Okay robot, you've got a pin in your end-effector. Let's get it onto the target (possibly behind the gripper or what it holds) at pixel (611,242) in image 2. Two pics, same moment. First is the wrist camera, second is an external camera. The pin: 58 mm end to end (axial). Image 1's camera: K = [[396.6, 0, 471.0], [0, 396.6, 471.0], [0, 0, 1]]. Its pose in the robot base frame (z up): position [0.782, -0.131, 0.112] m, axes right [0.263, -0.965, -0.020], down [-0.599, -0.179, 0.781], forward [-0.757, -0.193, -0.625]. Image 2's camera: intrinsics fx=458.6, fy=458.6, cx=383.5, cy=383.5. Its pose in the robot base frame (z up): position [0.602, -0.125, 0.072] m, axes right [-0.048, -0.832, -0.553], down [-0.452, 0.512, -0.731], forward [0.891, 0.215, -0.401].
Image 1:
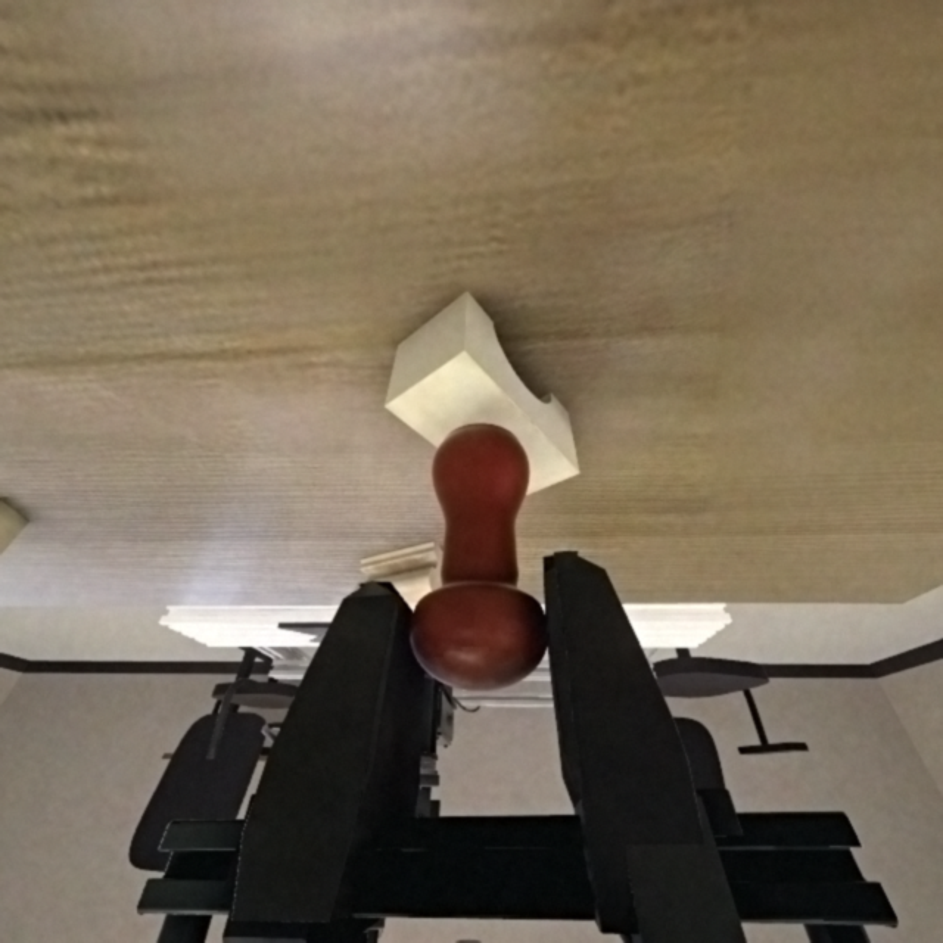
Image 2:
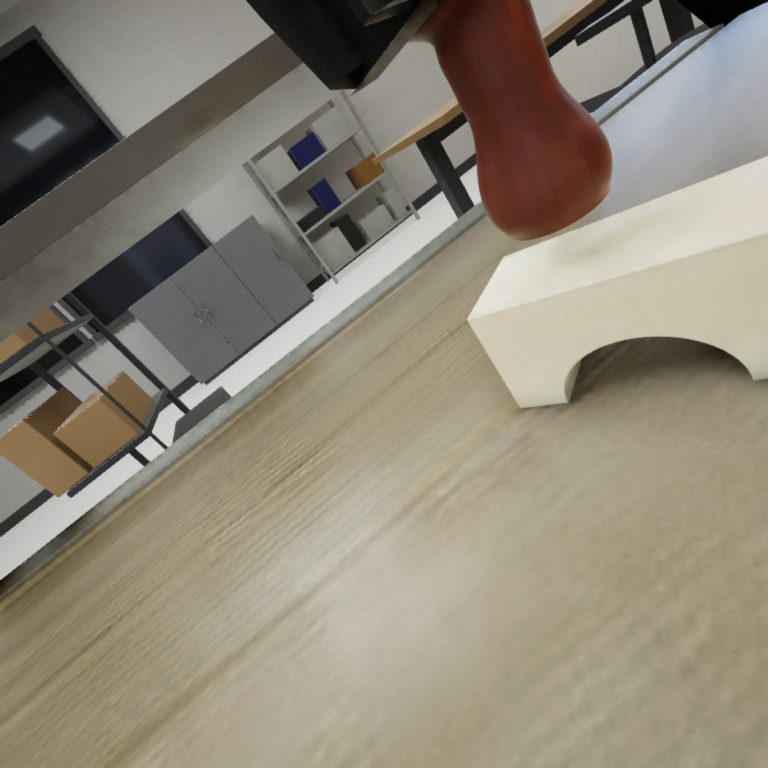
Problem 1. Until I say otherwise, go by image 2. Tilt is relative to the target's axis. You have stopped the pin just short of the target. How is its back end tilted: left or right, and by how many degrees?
Right, 2°
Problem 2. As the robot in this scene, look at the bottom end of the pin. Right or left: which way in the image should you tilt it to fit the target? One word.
right
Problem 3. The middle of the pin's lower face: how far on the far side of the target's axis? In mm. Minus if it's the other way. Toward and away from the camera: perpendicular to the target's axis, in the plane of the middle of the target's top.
5.2
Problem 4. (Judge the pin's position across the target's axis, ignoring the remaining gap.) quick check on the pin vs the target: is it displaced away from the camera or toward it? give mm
away from the camera, 5.2 mm
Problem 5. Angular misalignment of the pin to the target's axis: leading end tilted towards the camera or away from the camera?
away
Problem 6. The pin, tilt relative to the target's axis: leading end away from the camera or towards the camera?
away
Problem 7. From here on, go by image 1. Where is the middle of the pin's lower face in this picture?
(480, 448)
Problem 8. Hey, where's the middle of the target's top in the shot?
(490, 443)
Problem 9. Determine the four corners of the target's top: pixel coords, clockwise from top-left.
(383, 406), (464, 350), (580, 474), (508, 504)
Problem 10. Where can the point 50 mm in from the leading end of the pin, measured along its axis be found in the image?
(478, 643)
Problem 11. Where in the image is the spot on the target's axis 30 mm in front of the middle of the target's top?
(492, 529)
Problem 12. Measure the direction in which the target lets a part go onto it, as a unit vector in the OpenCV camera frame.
[0.02, -0.78, 0.62]
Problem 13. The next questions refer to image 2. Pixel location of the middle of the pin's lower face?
(556, 211)
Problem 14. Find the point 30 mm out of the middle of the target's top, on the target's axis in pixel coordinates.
(552, 99)
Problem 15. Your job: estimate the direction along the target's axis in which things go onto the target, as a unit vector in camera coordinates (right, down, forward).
[0.55, 0.73, 0.40]
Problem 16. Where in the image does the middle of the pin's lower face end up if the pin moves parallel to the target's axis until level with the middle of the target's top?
(574, 249)
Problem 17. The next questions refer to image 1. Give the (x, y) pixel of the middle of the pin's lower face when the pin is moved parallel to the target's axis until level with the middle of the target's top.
(481, 424)
